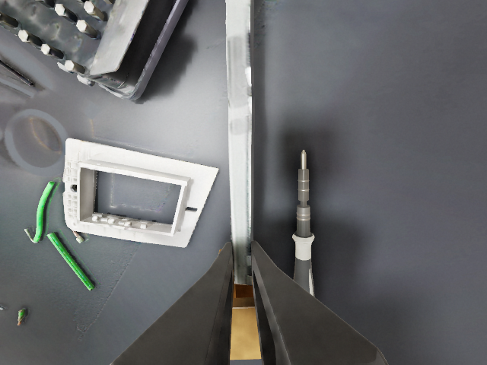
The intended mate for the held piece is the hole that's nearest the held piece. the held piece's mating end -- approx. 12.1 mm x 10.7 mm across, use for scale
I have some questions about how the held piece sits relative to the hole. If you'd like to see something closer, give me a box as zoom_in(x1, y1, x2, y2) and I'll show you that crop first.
zoom_in(180, 210, 290, 320)
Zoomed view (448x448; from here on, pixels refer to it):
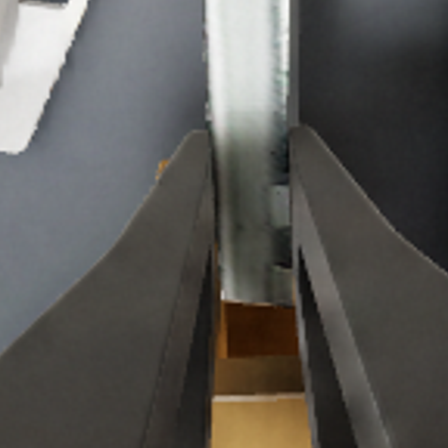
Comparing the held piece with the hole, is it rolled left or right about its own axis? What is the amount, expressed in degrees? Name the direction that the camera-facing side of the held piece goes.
Left, 9°
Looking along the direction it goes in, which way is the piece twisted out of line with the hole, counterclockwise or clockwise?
It's twisted 9° clockwise out of line.
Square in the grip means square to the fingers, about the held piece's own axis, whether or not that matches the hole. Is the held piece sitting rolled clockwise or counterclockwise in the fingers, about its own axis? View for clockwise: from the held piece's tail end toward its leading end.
Clockwise
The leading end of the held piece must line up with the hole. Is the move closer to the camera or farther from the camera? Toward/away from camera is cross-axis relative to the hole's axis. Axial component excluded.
Closer
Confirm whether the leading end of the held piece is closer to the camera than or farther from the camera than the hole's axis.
Farther
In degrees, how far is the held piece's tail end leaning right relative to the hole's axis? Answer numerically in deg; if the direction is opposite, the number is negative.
+1
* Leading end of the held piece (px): (262, 280)
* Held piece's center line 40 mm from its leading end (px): (255, 21)
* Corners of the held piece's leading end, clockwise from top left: (235, 251), (302, 257), (292, 312), (218, 305)
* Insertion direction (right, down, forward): [0.04, 0.98, 0.21]
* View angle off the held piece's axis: 53°
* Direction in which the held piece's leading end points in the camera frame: [0.02, 0.98, 0.20]
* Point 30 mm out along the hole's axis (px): (255, 124)
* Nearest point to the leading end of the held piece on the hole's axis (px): (263, 301)
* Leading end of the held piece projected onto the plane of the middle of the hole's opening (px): (263, 298)
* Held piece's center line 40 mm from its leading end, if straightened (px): (250, 21)
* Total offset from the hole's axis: 4.3 mm
